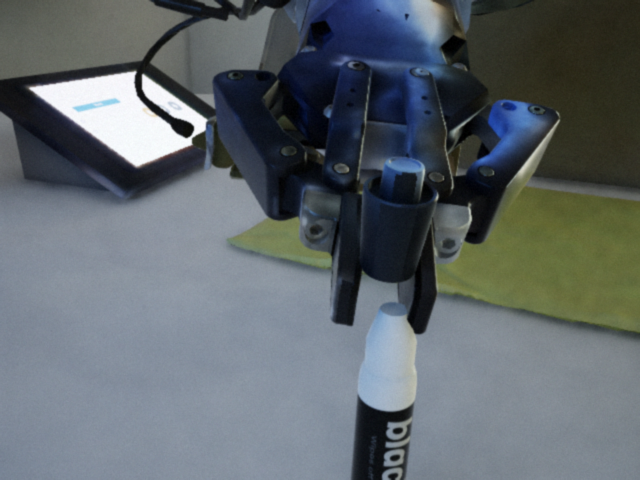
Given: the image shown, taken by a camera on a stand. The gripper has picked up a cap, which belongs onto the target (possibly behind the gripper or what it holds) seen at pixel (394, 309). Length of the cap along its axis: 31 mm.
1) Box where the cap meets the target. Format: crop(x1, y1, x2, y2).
crop(270, 170, 470, 370)
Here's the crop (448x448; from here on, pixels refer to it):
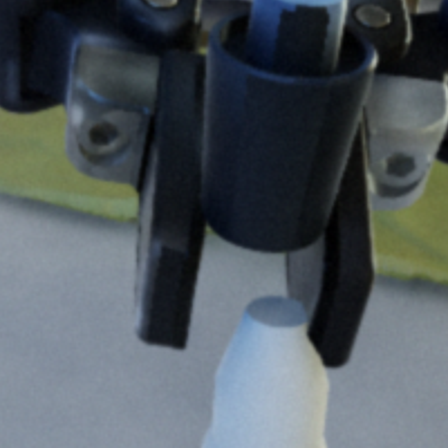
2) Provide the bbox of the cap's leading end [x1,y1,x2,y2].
[199, 183, 326, 254]
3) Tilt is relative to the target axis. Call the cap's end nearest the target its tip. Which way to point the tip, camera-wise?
Toward the camera.
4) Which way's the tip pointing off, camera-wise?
Away from the camera.
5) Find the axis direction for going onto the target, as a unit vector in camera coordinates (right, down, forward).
[-0.03, 0.92, 0.38]
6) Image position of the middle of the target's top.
(278,311)
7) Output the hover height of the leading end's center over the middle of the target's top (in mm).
12.5
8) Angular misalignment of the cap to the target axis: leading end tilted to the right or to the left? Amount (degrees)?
4° left
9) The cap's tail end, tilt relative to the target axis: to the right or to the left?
Right
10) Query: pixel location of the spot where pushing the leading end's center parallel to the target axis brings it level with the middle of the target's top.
(255,306)
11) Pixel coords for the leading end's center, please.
(262,217)
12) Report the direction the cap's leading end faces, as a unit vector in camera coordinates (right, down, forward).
[-0.08, 0.85, 0.51]
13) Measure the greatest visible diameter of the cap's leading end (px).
128
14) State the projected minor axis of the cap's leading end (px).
69
